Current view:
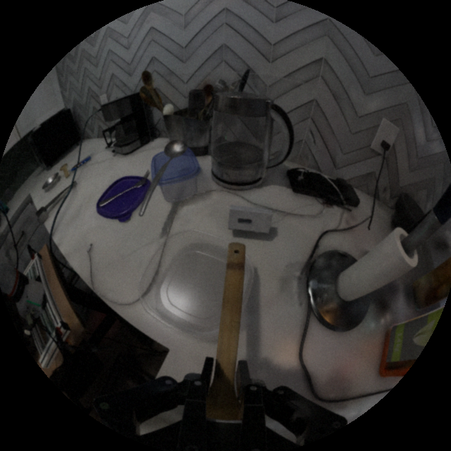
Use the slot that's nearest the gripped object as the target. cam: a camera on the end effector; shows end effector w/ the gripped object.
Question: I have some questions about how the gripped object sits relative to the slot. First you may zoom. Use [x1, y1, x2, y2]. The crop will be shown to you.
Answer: [180, 180, 290, 290]
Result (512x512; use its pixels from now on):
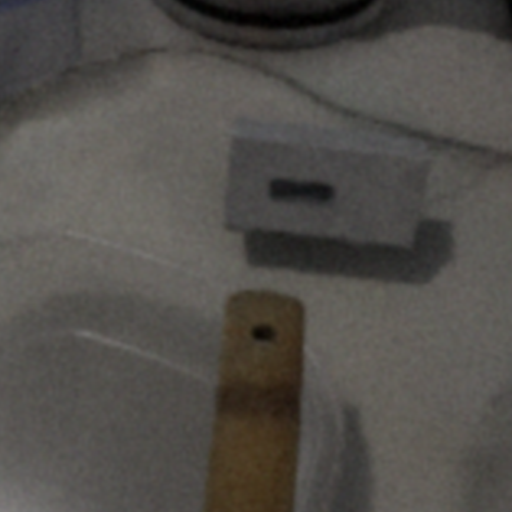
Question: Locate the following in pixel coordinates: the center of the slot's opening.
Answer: (302, 193)
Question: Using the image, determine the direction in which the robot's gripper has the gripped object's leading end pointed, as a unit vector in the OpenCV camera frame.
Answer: [0.11, -0.64, 0.76]
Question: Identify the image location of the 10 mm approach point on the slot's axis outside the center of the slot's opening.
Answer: (302, 204)
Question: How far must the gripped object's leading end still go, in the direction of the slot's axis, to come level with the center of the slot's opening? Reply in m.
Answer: Hard to tell from this far: probably 0.048 to 0.079 m. A closer look would help.
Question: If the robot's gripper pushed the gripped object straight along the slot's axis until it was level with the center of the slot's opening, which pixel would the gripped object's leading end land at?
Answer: (273, 196)
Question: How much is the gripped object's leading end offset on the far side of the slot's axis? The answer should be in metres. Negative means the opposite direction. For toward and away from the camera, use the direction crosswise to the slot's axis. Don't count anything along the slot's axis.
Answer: 0.002
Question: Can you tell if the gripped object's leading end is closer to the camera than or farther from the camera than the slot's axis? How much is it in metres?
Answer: 0.002 m farther
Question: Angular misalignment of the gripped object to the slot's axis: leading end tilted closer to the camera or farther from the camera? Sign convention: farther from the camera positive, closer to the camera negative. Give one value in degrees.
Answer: -12
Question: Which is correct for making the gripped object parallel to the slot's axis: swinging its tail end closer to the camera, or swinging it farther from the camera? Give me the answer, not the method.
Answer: closer
